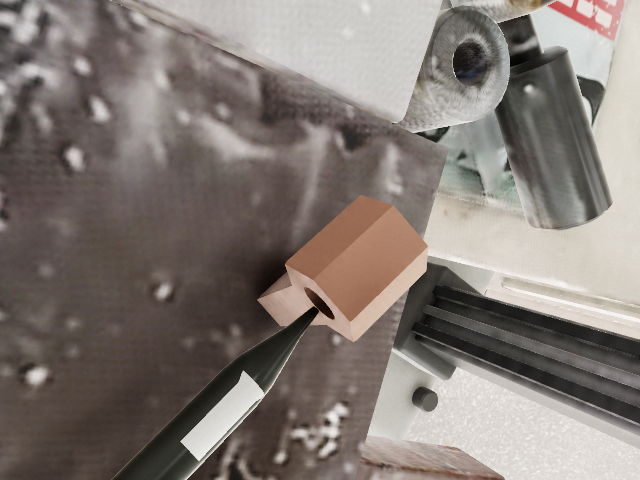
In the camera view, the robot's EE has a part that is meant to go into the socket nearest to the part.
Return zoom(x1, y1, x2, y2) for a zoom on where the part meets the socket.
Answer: zoom(190, 270, 350, 430)
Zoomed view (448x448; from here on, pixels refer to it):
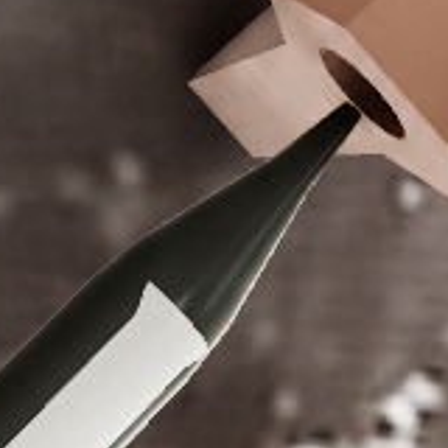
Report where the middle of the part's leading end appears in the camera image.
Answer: x=353, y=109
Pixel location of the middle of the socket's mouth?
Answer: x=361, y=93
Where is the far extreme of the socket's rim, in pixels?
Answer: x=352, y=102
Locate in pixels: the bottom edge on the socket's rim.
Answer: x=404, y=139
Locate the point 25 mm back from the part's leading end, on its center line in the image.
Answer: x=79, y=389
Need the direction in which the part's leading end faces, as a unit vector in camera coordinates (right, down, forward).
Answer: [0.67, -0.64, 0.37]
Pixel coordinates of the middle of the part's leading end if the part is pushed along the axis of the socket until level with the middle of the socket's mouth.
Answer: x=361, y=102
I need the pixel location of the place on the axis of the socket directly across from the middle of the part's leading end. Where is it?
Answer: x=353, y=101
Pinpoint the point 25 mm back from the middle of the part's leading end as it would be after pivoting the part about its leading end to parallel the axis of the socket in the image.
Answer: x=68, y=379
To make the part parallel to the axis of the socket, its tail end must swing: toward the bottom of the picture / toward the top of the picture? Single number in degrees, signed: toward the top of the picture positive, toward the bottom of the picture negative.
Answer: +2
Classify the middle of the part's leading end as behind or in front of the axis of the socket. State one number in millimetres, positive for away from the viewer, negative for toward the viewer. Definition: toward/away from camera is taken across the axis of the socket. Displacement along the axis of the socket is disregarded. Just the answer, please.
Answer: +1.9
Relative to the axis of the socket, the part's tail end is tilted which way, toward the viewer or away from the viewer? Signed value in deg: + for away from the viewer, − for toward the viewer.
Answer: -5
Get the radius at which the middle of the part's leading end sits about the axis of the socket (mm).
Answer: 2.0 mm
